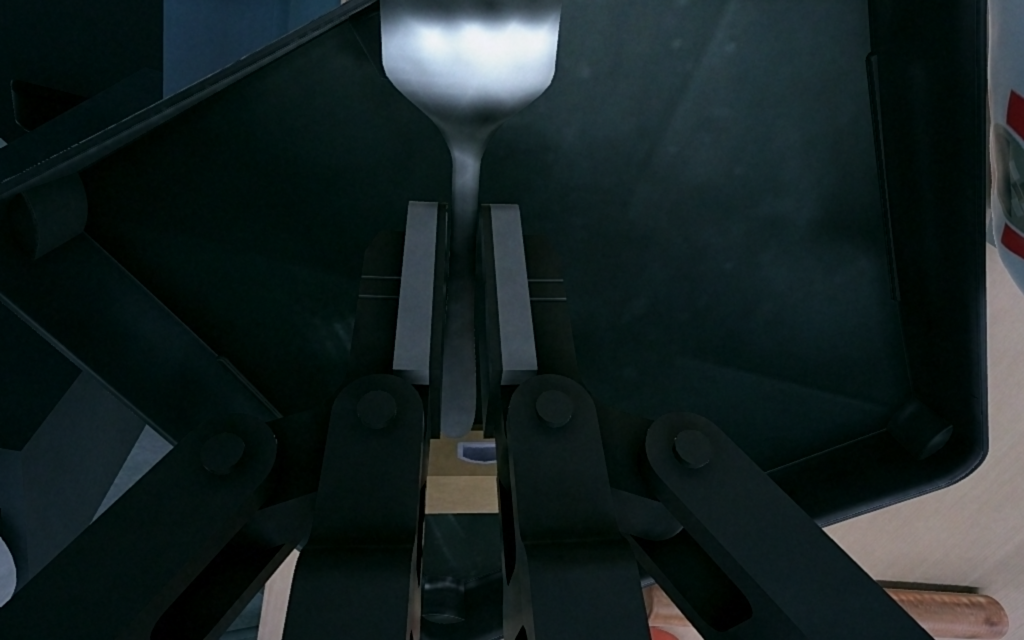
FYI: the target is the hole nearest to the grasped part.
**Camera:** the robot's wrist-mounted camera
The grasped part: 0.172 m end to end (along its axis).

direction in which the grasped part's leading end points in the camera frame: [-0.10, 0.57, 0.82]
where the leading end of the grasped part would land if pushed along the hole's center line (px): (452, 462)
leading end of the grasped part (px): (455, 435)
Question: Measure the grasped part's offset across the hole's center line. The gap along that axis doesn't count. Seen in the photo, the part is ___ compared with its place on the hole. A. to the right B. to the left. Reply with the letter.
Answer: B
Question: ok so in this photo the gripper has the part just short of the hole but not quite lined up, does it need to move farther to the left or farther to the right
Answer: farther to the right
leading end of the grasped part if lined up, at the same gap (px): (489, 425)
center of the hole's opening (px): (484, 452)
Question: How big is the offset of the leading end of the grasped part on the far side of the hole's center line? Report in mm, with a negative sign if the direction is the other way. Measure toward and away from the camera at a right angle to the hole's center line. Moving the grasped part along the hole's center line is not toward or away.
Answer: -4.9
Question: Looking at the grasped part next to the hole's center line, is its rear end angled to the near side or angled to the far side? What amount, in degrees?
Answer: 0°
